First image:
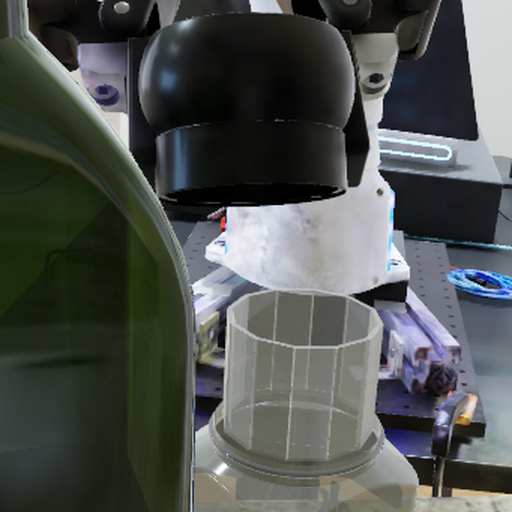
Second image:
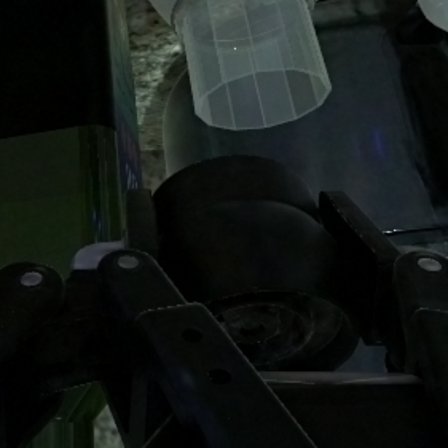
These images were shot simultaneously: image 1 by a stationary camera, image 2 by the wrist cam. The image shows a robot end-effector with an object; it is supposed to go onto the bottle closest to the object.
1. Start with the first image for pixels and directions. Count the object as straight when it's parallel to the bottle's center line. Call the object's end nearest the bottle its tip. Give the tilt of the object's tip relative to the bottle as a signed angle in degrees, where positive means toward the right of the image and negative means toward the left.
+6°
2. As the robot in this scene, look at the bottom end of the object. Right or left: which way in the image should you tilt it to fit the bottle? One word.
left
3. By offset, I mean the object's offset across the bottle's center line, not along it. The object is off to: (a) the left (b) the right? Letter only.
a
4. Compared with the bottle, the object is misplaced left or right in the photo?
Left
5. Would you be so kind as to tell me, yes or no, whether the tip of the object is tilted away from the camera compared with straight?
No
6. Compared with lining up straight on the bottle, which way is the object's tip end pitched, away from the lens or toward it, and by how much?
Toward the lens, 23°
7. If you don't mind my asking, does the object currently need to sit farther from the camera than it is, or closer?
farther
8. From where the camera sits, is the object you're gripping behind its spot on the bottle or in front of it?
In front
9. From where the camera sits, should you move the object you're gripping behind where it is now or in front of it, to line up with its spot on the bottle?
Behind
